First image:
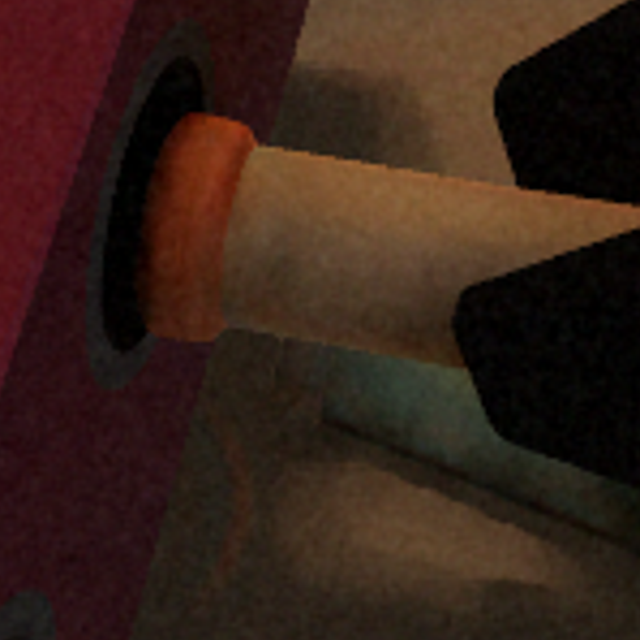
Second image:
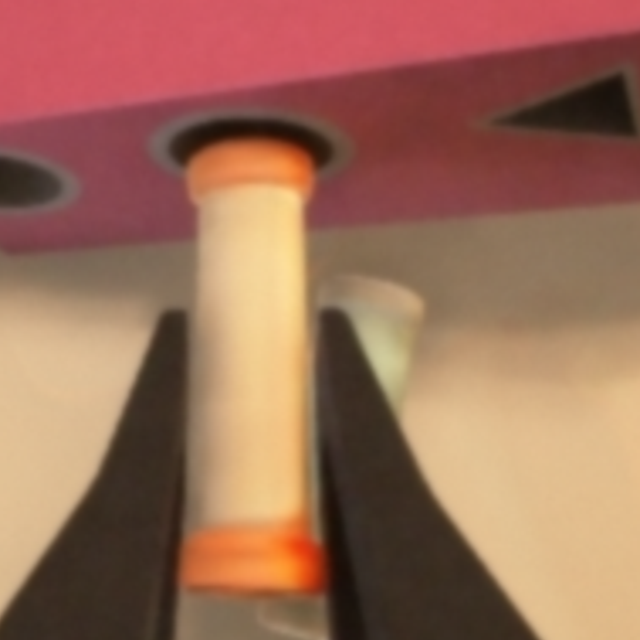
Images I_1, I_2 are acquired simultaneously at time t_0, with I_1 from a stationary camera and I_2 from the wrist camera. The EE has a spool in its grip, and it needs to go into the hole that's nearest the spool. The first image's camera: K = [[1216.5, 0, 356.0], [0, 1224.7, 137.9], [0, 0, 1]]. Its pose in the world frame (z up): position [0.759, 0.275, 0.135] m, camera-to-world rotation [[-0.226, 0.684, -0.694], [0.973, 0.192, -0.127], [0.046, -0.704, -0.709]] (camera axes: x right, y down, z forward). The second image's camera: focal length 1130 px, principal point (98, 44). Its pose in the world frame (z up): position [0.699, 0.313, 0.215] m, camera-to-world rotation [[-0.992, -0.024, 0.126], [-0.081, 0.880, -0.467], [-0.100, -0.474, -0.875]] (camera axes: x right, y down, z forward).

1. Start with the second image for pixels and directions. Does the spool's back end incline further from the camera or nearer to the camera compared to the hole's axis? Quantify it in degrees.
2° nearer
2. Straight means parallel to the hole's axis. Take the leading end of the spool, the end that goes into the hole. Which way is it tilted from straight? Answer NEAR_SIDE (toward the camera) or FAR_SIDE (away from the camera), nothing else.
FAR_SIDE
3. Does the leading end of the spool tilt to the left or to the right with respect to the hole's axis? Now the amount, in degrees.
2° left
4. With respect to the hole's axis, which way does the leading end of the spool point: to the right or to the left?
Left
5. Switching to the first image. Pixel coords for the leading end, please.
(166, 221)
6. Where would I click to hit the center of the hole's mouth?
(158, 203)
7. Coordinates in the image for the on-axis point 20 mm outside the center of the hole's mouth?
(396, 254)
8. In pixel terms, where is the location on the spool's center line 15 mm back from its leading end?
(343, 251)
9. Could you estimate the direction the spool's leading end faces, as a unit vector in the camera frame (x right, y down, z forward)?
[-0.98, -0.15, 0.13]
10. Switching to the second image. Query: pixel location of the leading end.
(249, 160)
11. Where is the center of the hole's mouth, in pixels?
(249, 151)
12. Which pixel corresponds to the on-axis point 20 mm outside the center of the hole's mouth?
(247, 285)
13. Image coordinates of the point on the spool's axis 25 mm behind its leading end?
(251, 327)
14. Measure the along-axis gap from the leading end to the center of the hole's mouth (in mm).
1
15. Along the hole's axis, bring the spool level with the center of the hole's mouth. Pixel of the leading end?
(249, 157)
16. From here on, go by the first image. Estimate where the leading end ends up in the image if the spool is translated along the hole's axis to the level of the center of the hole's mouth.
(159, 220)
